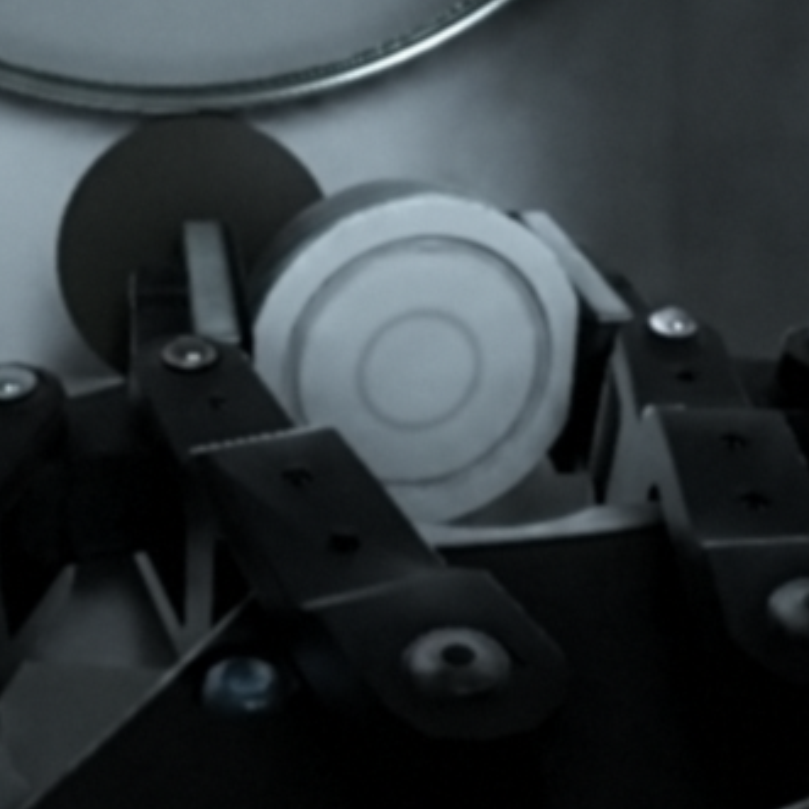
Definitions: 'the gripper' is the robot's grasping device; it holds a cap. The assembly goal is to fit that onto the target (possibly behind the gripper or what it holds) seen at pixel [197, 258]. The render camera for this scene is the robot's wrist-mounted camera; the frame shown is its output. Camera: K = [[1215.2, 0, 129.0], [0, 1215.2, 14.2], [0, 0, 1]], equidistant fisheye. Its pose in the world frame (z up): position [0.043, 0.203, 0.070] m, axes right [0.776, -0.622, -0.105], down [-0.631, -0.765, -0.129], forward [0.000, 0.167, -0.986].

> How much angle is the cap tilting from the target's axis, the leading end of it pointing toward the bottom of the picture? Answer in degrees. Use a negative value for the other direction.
-11
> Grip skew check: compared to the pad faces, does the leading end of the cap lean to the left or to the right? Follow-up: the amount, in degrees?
left, 1°
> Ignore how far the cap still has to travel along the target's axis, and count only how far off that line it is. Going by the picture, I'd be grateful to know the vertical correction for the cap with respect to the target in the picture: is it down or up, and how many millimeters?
Up, 8.6 mm
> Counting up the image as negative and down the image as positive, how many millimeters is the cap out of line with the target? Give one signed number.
+8.6 mm
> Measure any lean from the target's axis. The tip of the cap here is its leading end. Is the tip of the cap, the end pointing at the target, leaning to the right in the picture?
No
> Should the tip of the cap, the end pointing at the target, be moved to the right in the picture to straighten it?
Yes
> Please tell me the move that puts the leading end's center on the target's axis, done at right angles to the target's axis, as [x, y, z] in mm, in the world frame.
[-14.5, 22.7, 0.0]
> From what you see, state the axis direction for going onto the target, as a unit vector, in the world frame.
[0.00, 0.00, -1.00]
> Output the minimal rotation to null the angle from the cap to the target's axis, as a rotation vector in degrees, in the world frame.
[-13, 1, 0]
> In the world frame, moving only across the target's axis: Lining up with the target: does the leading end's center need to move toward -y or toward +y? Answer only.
+y
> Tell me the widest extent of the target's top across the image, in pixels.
285 px
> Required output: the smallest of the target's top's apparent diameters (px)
280 px
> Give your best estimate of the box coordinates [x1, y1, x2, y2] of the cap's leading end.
[233, 177, 546, 484]
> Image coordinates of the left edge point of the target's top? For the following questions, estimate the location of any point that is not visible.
[55, 257]
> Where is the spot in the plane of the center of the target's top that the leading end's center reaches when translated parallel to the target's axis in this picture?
[377, 316]
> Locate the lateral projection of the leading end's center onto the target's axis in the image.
[188, 270]
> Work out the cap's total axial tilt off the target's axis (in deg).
13°
